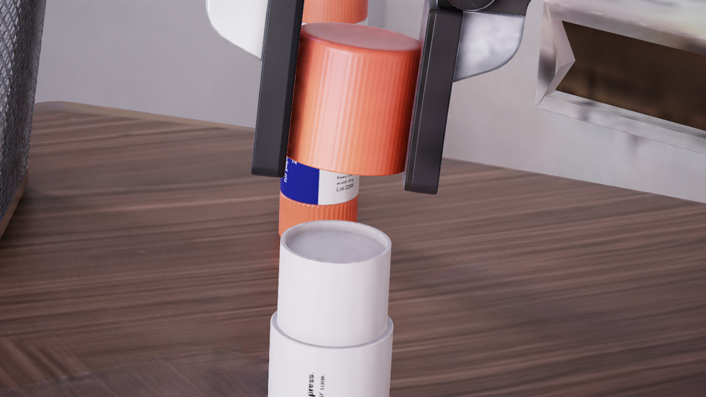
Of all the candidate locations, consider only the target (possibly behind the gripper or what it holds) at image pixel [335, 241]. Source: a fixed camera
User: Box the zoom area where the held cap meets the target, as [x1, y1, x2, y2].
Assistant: [130, 0, 510, 380]
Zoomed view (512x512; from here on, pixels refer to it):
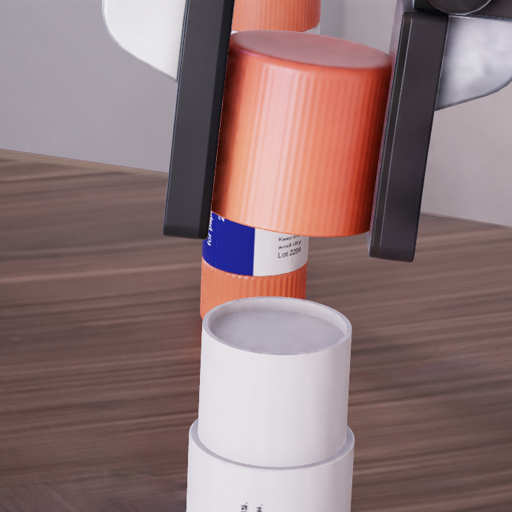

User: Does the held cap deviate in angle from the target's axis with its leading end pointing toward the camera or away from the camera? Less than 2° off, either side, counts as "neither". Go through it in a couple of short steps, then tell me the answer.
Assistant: If it were straight, the held cap would be seen about 69° from end-on
It's seen about 76° from end-on
Its upper end leans 76 - 69 = 7° away from the camera, so its leading end points toward the camera
So: toward

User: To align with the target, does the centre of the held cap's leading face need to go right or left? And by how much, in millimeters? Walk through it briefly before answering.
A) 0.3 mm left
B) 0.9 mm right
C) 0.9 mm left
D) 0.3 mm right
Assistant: Leading end at (288, 211), target at (277, 325)
Gap along the axis ≈ 22.8 mm
Pushed straight on, it lands at (281, 349)
Its miss has a component of 5.8 px right
Scale that way ≈ 6.38 px/mm
Offset = 5.8 / 6.38 = 0.9 mm
So: C

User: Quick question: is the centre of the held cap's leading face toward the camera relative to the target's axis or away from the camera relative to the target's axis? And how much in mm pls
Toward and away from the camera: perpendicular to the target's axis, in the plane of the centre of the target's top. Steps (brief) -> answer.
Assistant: Leading end at (288, 211), target at (277, 325)
Gap along the axis ≈ 22.8 mm
Pushed straight on, it lands at (281, 349)
Its miss has a component of 23.9 px toward the camera
Scale that way ≈ 2.52 px/mm
Offset = 23.9 / 2.52 = 9.5 mm
So: toward, 9.5 mm

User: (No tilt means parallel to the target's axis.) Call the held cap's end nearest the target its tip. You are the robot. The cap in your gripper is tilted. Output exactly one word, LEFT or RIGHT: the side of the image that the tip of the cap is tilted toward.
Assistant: LEFT

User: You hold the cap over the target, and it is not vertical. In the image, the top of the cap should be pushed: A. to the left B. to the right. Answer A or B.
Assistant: A

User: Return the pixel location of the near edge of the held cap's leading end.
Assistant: (288, 234)

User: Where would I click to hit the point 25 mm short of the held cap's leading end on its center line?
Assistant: (311, 51)

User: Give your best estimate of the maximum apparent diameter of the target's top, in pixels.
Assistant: 150 px

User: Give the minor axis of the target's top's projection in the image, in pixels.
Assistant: 59 px

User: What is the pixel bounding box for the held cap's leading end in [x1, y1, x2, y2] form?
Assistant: [201, 187, 375, 237]

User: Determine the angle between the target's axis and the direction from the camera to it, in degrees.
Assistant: 67°
